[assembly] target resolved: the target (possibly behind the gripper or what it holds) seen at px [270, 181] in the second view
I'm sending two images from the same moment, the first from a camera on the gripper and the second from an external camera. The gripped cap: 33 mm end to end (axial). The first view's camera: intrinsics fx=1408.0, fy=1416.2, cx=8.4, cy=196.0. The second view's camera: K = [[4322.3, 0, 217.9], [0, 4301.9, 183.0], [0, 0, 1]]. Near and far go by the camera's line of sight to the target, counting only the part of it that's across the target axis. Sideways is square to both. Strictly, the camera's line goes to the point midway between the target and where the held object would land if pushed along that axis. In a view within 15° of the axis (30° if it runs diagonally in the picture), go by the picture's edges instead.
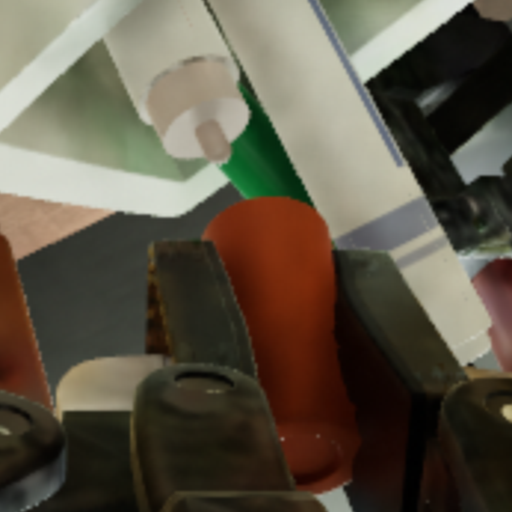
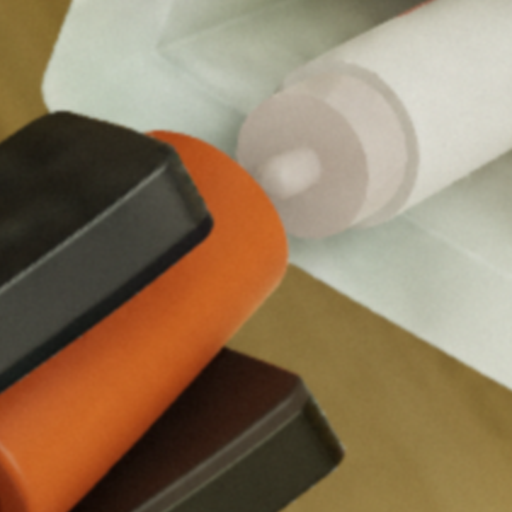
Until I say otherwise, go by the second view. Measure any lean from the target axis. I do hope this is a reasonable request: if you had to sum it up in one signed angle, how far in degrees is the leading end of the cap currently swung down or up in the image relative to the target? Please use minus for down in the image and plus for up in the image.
+18°
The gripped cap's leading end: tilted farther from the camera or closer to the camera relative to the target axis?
Closer
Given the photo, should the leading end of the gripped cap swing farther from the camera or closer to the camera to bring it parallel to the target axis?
Farther
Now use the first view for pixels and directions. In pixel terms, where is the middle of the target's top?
(222, 161)
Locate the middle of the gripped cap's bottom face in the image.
(264, 241)
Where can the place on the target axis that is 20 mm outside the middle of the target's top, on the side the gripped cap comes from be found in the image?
(292, 296)
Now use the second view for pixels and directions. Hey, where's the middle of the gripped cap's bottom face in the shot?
(201, 213)
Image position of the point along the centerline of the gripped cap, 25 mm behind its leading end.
(12, 416)
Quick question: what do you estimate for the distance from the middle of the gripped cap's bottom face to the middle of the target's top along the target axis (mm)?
12.3 mm
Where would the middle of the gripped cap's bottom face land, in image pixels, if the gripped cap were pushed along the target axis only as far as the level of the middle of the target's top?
(268, 183)
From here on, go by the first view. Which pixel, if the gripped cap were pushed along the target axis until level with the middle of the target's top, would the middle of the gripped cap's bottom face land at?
(222, 160)
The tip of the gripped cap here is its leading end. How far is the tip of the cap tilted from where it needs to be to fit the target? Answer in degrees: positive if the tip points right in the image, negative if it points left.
+12°
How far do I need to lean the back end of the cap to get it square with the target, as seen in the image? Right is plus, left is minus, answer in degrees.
12°
